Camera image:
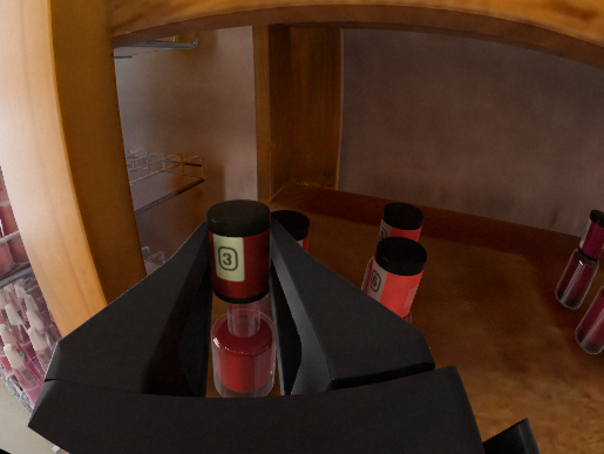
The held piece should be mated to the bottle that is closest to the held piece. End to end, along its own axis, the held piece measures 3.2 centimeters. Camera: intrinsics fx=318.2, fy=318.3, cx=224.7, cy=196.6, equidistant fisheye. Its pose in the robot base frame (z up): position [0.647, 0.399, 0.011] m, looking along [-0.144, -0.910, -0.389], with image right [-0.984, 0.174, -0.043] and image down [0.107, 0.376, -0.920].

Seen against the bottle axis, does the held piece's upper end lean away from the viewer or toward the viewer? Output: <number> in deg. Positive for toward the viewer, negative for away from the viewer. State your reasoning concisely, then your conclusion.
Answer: If it were straight, the held piece would be seen about 51° from end-on
It's seen about 55° from end-on
Its upper end leans 55 - 51 = 4° away from the viewer, so its bottom points toward the viewer
Final answer: -4

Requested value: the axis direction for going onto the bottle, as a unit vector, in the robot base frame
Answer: [0.00, 0.00, -1.00]

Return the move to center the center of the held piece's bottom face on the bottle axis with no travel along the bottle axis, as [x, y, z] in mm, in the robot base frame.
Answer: [-0.3, 1.8, 0.0]

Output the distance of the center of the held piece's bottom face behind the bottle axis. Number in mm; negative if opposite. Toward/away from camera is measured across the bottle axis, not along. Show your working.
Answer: Bottom at (241, 286), bottle at (243, 306)
Gap along the axis ≈ 8.7 mm
Pushed straight on, it lands at (241, 303)
Its miss has a component of 2.9 px away from the viewer
Scale that way ≈ 1.68 px/mm
Offset = 2.9 / 1.68 = 1.7 mm
Final answer: 1.7

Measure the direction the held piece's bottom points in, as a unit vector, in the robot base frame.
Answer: [0.00, 0.08, -1.00]

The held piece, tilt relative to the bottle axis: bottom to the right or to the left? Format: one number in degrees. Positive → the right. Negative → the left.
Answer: 1

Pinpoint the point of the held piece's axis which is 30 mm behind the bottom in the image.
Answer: (238, 214)

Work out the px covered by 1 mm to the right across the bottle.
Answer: 2.5

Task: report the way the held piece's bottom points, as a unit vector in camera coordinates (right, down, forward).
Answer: [0.06, 0.95, 0.31]

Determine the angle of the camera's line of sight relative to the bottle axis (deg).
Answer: 47°

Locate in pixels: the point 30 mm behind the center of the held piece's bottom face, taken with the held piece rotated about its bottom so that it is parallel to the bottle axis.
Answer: (240, 216)

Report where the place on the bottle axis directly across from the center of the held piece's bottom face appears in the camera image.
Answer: (243, 289)
